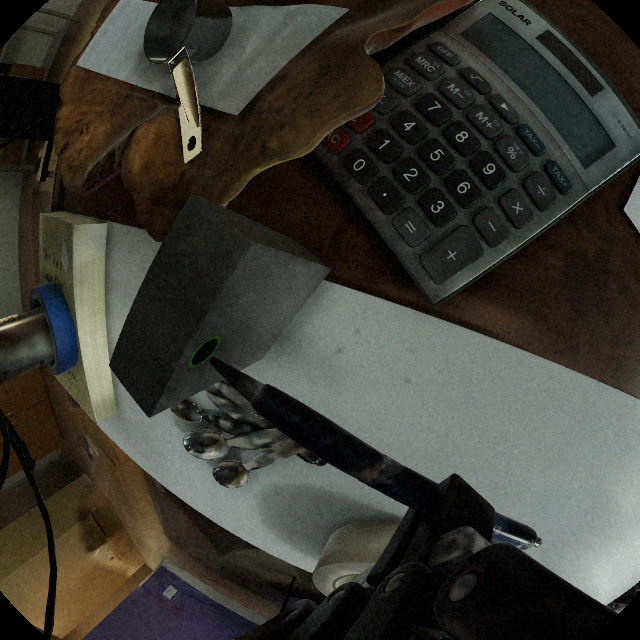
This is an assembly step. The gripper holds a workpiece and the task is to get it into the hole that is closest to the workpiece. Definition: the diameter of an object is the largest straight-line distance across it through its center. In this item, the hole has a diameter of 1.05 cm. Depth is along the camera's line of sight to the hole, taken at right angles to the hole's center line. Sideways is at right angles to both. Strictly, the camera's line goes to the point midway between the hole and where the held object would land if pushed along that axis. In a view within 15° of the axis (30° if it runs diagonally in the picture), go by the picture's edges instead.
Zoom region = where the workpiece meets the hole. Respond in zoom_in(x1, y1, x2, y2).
zoom_in(180, 300, 350, 470)
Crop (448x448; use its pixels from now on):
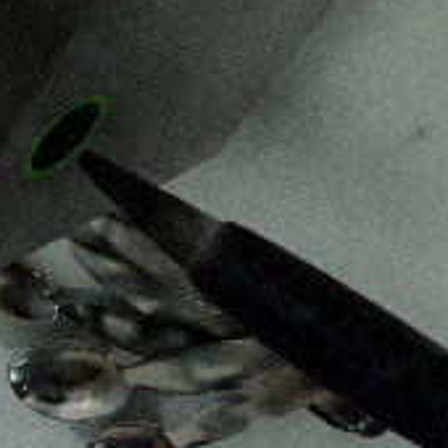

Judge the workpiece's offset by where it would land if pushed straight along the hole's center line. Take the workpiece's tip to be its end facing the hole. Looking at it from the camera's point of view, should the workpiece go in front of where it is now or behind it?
behind

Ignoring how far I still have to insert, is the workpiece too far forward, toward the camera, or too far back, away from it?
It's too far forward.
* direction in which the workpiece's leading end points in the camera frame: [-0.82, -0.56, 0.05]
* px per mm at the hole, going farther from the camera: 3.0
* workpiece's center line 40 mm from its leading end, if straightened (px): (368, 415)

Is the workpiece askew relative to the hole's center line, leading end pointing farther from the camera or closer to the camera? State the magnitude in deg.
closer, 2°

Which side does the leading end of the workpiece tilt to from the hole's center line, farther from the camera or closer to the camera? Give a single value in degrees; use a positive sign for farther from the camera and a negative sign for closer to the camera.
-2
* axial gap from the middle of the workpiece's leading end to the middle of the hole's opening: 3.5 mm
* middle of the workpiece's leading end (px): (80, 155)
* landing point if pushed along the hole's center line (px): (59, 132)

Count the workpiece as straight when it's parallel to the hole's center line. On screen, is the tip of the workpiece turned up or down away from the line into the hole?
down

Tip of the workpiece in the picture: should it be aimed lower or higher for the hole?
higher
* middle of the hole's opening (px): (66, 137)
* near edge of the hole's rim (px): (54, 124)
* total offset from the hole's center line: 2.6 mm
